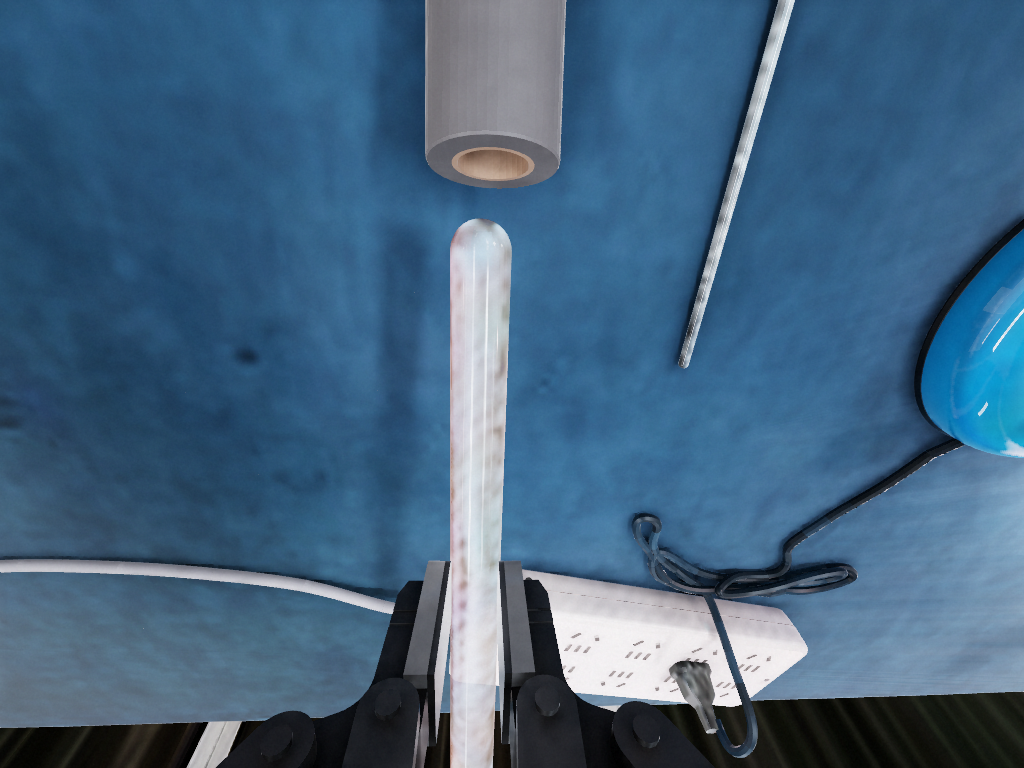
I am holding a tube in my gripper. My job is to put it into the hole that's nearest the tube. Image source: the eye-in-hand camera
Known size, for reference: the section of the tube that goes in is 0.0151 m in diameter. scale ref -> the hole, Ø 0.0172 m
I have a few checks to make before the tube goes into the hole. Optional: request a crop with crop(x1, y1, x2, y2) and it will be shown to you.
crop(300, 100, 650, 450)
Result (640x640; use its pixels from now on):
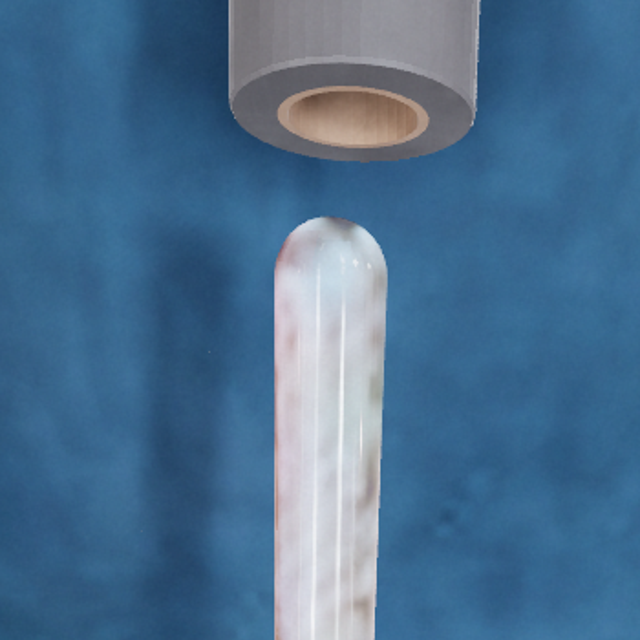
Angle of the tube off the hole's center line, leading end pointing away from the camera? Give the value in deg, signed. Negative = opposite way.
-9
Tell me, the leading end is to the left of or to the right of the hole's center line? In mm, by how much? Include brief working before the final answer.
Leading end at (332, 216), hole at (353, 120)
Gap along the axis ≈ 12.3 mm
Pushed straight in, it lands at (333, 119)
Its miss has a component of 19.4 px to the left
Scale that way ≈ 7.66 px/mm
Offset = 19.4 / 7.66 = 2.5 mm
Answer: left, 2.5 mm
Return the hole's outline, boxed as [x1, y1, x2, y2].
[287, 90, 419, 144]
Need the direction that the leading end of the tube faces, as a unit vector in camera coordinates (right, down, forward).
[0.04, -0.96, -0.26]
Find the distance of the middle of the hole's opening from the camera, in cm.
11.2 cm
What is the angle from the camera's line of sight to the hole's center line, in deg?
69 degrees
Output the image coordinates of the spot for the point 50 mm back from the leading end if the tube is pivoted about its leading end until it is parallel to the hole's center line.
(326, 586)
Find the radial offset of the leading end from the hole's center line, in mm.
2.5 mm
